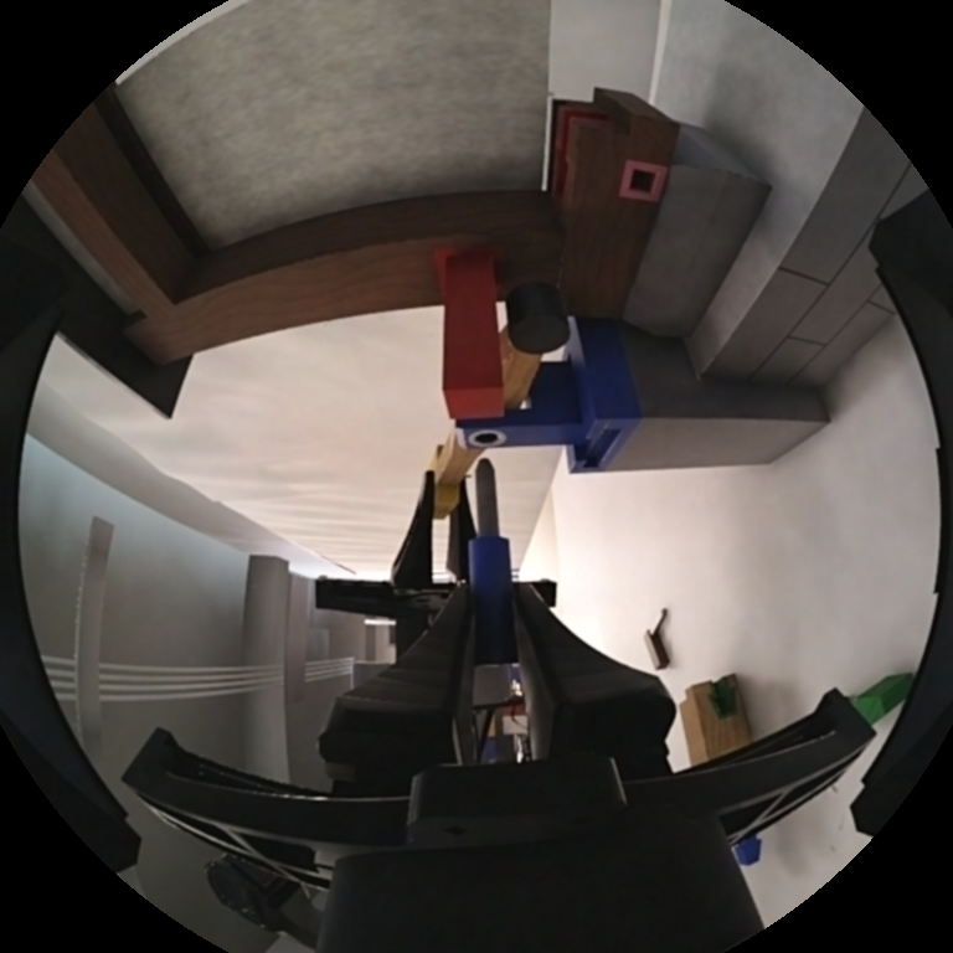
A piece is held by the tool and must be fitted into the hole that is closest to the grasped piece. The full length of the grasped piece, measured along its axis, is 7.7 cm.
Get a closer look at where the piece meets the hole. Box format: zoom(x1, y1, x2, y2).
zoom(420, 410, 550, 540)
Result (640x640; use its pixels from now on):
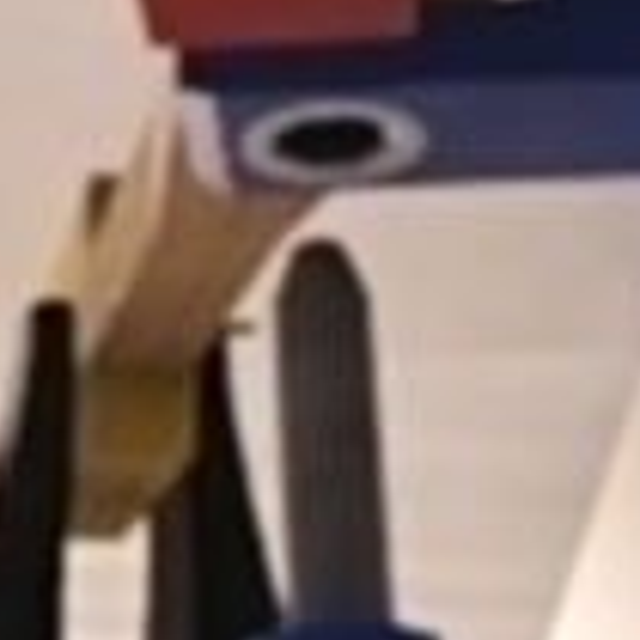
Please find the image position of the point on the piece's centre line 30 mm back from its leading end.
(339, 597)
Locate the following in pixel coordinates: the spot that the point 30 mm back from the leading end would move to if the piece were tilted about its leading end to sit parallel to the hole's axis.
(338, 618)
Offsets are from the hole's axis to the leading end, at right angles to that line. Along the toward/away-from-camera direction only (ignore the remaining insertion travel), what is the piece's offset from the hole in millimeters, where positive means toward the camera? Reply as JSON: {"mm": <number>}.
{"mm": -2.6}
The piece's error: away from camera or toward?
Away from the camera.
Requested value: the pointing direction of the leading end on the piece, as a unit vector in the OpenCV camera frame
[-0.04, -0.86, 0.50]
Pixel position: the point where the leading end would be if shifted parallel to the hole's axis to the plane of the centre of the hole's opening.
(313, 157)
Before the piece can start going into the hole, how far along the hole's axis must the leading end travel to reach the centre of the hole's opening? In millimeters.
8.0 mm
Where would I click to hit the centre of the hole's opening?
(333, 143)
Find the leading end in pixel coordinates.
(318, 248)
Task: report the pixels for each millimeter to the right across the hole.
12.4
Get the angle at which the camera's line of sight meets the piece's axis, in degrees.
57.4°
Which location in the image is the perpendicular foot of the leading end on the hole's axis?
(338, 235)
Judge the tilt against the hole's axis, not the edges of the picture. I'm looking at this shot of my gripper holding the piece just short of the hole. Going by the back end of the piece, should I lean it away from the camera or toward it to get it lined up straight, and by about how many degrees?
Away from the camera, 10.9°
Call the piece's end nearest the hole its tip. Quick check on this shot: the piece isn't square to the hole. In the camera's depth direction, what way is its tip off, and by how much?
Away from the camera, 10.9°
